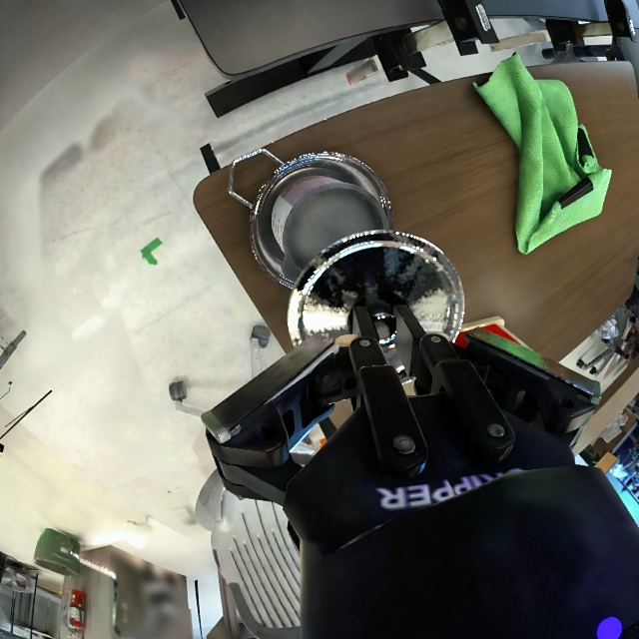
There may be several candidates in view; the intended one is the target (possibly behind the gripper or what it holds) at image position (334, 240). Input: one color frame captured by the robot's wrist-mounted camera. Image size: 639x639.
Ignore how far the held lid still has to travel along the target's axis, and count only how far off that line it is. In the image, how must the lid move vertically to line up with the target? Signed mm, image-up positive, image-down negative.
+33.9 mm
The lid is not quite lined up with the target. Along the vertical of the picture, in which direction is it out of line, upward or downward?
Downward
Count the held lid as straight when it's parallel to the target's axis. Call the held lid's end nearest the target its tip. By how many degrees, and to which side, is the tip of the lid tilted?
14° to the right
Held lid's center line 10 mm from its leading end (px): (381, 327)
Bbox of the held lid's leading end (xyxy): [300, 241, 451, 378]
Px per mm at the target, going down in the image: 1.6
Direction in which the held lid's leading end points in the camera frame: [-0.01, -0.48, 0.88]
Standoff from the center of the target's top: 36.4 mm
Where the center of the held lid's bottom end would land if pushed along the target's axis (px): (355, 290)
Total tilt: 14°
